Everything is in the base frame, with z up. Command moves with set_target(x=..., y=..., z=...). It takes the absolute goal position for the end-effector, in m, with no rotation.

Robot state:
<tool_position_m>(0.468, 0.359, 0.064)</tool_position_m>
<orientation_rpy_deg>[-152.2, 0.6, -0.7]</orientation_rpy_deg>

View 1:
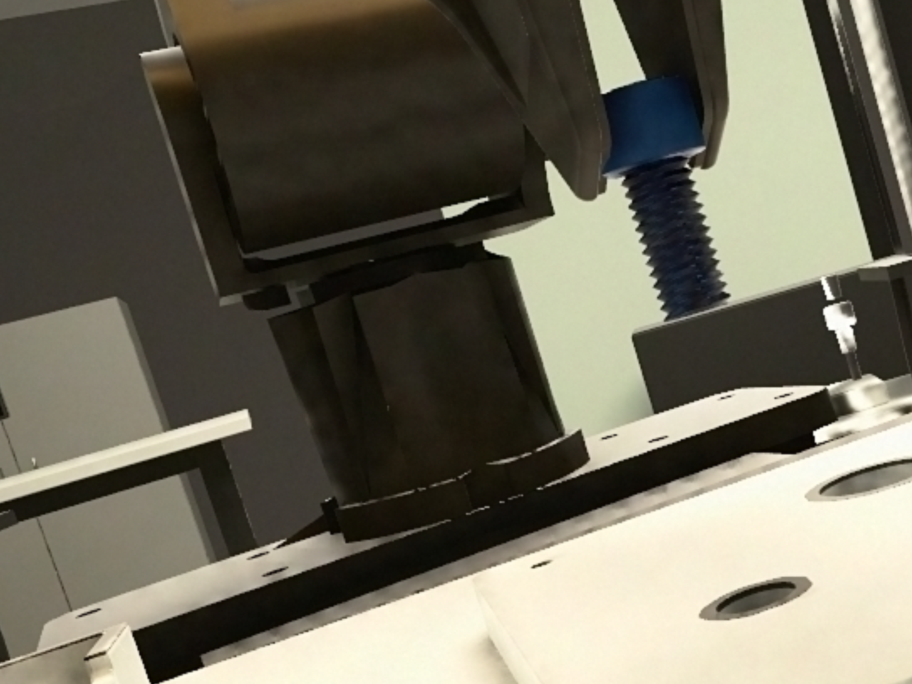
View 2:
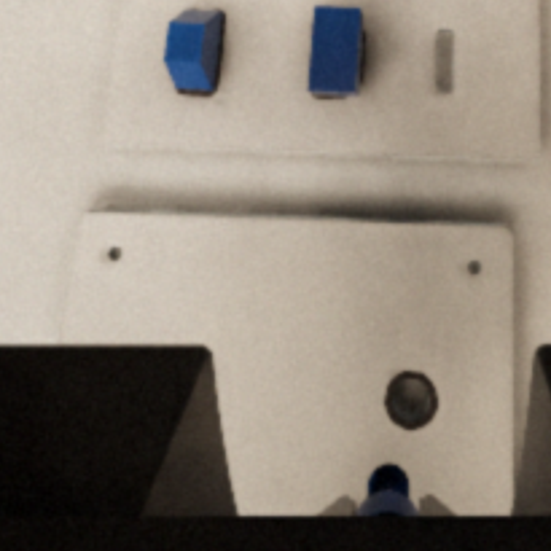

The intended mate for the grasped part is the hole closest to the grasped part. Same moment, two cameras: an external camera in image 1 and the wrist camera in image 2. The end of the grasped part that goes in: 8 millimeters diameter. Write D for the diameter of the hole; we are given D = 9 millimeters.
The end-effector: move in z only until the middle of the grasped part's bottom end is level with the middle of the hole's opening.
set_target(x=0.468, y=0.359, z=0.032)

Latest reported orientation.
[-152.2, 0.6, -0.7]
